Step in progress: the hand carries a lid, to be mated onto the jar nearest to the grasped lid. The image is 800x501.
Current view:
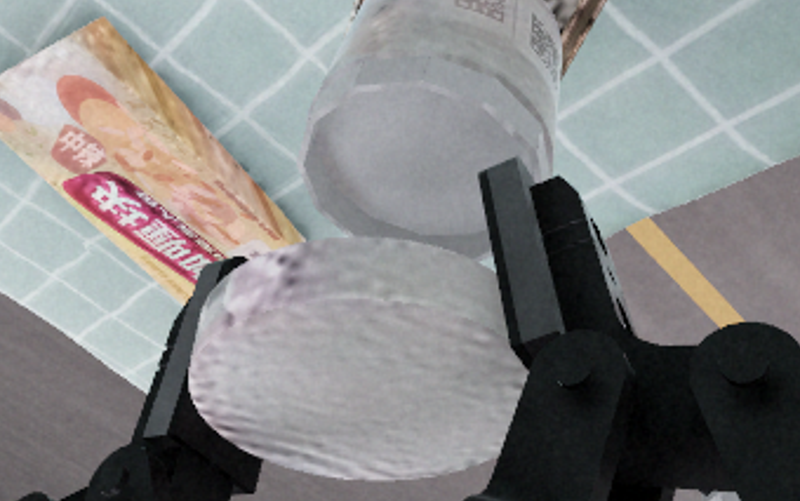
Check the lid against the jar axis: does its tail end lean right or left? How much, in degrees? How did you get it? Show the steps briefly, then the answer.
Leading end at (368, 344)
10 mm back along its center line: (366, 399)
If it were straight, that would be at (353, 397)
The difference has a component of 12.8 px right
At about 6.53 px/mm, that's 12.8 / 6.53 = 2.0 mm
Its tail end leans asin(2.0 / 10) = 12° that way, so its leading end points left
Answer: right, 12 deg

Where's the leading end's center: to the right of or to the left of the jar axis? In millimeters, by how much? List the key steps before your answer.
Leading end at (368, 344), jar at (418, 182)
Gap along the axis ≈ 39.0 mm
Pushed straight on, it lands at (416, 180)
Its miss has a component of 2.2 px left
Scale that way ≈ 5.2 px/mm
Offset = 2.2 / 5.2 = 0.4 mm
Answer: left, 0.4 mm

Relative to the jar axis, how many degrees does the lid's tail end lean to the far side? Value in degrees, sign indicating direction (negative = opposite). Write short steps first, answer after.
Leading end at (368, 344)
10 mm back along its center line: (366, 399)
If it were straight, that would be at (353, 397)
The difference has a component of 0.0 px to the far side
At about 3.37 px/mm, that's 0.0 / 3.37 = 0.0 mm
Its tail end leans asin(0.0 / 10) = 0° that way
Answer: 0

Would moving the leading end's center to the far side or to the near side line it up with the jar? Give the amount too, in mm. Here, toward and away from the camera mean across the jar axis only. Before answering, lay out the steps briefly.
Leading end at (368, 344), jar at (418, 182)
Gap along the axis ≈ 39.0 mm
Pushed straight on, it lands at (416, 180)
Its miss has a component of 1.5 px to the near side
Scale that way ≈ 3.68 px/mm
Offset = 1.5 / 3.68 = 0.4 mm
Answer: far side, 0.4 mm

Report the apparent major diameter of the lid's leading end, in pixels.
341 px

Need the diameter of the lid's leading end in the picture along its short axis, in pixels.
190 px

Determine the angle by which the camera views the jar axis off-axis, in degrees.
45 deg

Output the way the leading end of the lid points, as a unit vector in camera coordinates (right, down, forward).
[0.04, -0.74, 0.68]

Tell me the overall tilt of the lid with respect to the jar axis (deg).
11 deg
